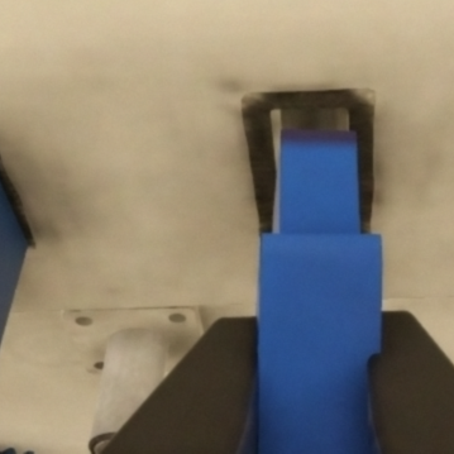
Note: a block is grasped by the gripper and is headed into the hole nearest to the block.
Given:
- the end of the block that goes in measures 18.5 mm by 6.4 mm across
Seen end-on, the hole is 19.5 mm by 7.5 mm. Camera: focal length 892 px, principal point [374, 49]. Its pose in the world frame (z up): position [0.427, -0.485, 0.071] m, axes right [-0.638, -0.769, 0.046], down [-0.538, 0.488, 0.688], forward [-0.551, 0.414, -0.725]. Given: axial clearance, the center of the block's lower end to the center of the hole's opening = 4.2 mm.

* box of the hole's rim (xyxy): [268, 107, 350, 232]
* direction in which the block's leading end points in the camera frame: [-0.05, -0.83, 0.56]
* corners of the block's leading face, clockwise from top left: [280, 129], [356, 130], [336, 218], [272, 217]
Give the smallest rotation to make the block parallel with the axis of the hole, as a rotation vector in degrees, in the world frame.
[8, 10, 0]
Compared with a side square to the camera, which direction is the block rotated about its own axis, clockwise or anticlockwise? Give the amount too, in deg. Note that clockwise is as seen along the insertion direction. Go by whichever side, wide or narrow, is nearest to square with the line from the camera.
clockwise, 4 deg
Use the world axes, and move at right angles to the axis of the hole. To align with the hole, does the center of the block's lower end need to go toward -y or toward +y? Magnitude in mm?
+y, 3.0 mm
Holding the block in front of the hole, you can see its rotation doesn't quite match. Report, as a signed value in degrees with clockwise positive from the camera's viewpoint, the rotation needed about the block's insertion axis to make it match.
-6 degrees
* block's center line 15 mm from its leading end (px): [312, 340]
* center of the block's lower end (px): [311, 178]
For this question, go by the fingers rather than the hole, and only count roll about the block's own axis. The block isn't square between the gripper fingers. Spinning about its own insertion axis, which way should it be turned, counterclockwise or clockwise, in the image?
counterclockwise
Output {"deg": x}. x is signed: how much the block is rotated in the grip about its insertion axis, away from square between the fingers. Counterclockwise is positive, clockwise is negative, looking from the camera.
{"deg": -6}
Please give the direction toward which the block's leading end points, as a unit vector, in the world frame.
[0.17, -0.14, -0.98]
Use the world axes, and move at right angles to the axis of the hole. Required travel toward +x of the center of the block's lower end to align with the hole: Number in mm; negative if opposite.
-3.5
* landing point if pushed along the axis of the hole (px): [311, 143]
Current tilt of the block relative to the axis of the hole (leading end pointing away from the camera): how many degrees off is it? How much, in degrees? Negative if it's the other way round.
-12
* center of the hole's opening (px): [312, 174]
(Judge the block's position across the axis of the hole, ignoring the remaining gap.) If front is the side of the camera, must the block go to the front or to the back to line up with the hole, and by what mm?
To the back, 4.7 mm.
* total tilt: 12 deg
